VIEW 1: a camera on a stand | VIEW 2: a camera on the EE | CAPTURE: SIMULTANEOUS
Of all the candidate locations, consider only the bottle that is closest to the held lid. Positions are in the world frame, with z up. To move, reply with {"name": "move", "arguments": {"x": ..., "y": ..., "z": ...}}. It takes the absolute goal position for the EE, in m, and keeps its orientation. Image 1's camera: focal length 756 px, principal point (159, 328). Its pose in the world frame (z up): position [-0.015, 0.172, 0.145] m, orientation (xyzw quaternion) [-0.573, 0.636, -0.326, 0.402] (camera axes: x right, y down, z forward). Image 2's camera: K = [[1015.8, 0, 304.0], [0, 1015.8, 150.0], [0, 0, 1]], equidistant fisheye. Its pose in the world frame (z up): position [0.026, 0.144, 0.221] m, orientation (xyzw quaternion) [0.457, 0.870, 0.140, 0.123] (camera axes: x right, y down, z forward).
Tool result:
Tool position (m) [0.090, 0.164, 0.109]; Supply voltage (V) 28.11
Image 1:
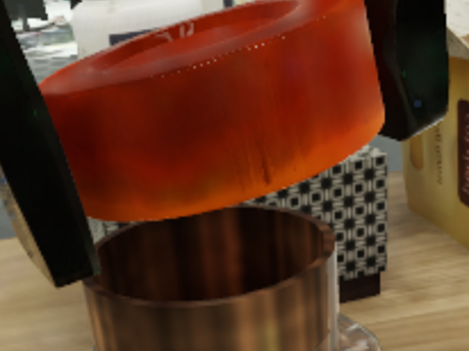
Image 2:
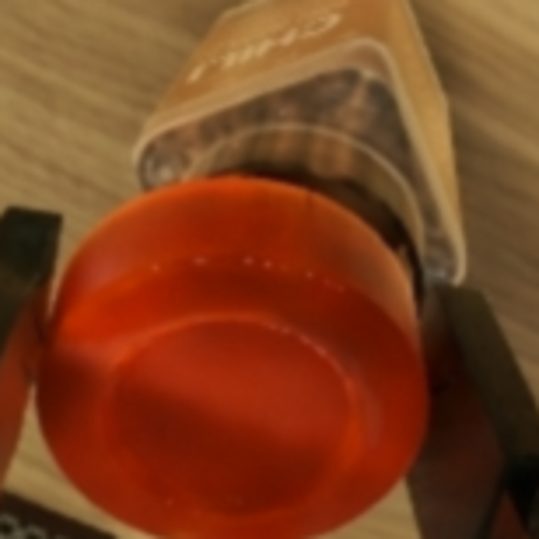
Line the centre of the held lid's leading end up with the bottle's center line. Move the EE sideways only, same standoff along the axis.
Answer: {"name": "move", "arguments": {"x": 0.088, "y": 0.168, "z": 0.109}}
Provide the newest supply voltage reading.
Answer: 28.11 V
